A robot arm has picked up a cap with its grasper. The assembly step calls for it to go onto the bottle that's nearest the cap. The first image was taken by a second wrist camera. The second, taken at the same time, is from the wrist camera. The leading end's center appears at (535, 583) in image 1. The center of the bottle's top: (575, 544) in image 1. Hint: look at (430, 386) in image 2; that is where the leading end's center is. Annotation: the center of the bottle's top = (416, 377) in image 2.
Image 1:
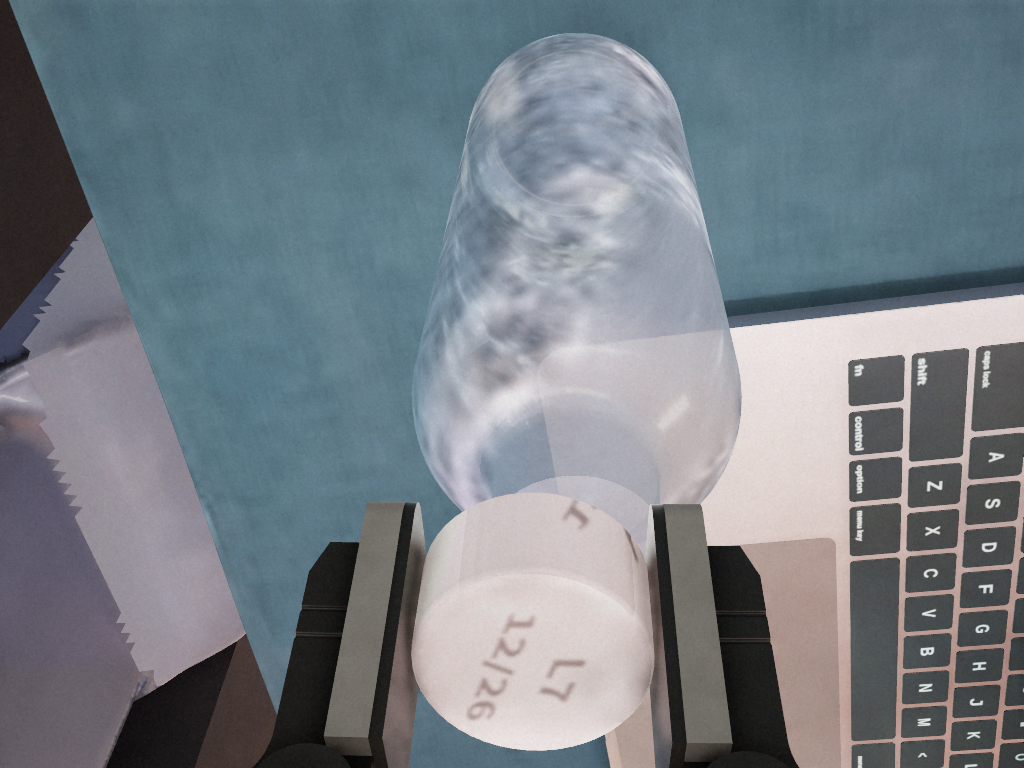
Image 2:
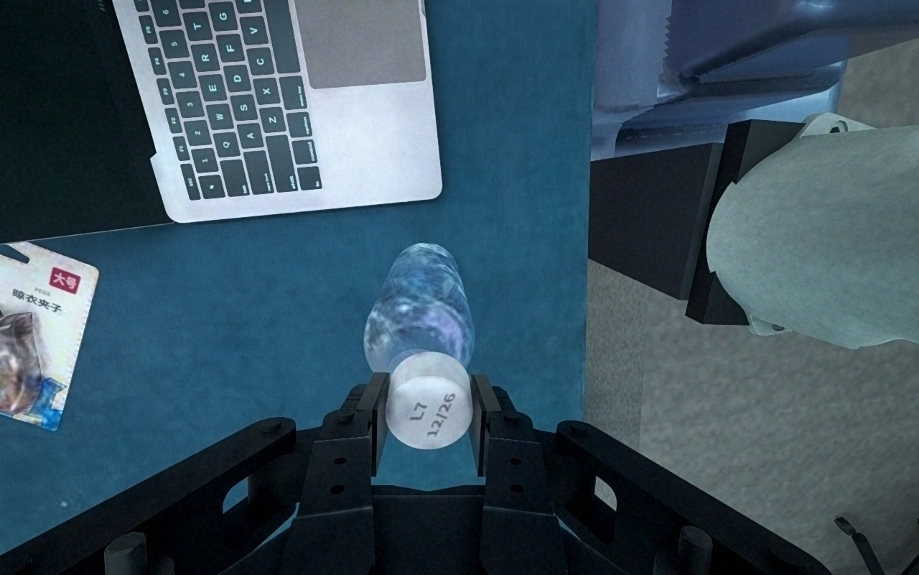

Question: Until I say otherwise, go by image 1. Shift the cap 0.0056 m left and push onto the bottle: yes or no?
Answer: No. That move goes the wrong way. Swing the cap's rear end 4 degrees to the far side, pivoting on its leading end. Move the cap 0.0056 m right. Then slide it straight on.
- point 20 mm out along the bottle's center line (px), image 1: (574, 645)
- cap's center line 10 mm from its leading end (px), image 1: (532, 631)
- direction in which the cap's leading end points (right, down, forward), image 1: [0.05, -0.50, 0.86]
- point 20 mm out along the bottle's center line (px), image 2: (414, 404)
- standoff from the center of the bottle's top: 0.0081 m
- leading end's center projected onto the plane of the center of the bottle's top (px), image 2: (430, 376)
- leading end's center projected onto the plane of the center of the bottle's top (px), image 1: (537, 545)
